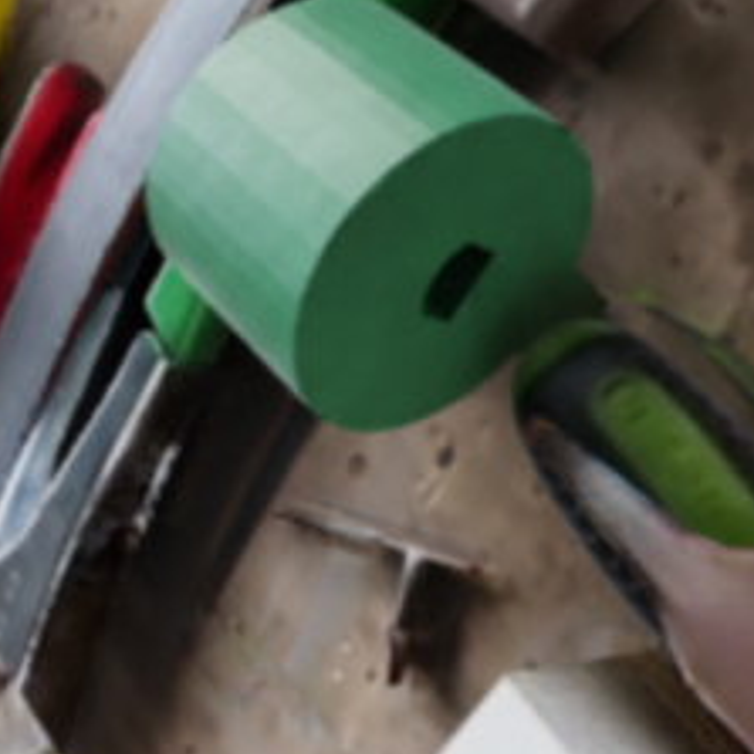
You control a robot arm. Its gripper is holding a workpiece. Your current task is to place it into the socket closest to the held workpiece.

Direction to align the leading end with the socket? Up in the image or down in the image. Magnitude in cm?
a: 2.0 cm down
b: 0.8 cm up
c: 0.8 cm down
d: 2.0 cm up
b
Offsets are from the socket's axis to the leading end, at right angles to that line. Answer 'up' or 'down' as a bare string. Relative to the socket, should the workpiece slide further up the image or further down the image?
up
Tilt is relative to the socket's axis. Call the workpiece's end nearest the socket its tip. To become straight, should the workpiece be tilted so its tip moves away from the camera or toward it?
It should be tilted so its tip moves toward the camera.
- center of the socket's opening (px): (453, 281)
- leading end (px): (530, 422)
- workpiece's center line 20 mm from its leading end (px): (610, 501)
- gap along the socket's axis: 2.9 cm
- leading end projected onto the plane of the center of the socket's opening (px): (416, 319)
